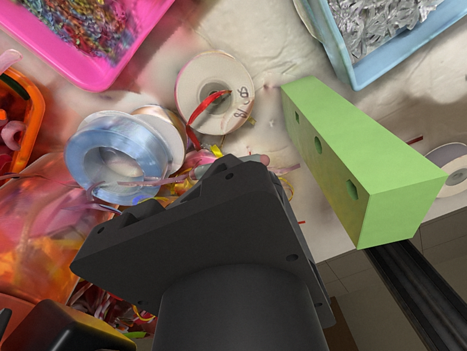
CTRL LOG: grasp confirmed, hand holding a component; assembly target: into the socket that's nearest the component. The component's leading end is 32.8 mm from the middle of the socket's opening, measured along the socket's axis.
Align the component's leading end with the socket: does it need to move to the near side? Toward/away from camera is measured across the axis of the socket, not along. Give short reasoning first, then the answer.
Leading end at [269, 159], socket at [318, 145]
Gap along the axis ≈ 32.8 mm
Pushed straight in, it lands at [316, 146]
Its miss has a component of 1.8 px to the far side
Scale that way ≈ 0.48 px/mm
Offset = 1.8 / 0.48 = 3.8 mm
Answer: Yes
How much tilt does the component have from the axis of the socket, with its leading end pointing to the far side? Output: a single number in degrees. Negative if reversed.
-22
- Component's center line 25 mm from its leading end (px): [238, 165]
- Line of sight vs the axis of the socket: 73°
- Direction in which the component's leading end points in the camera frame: [0.87, -0.15, -0.47]
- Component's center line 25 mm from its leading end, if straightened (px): [235, 169]
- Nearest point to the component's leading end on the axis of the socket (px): [269, 159]
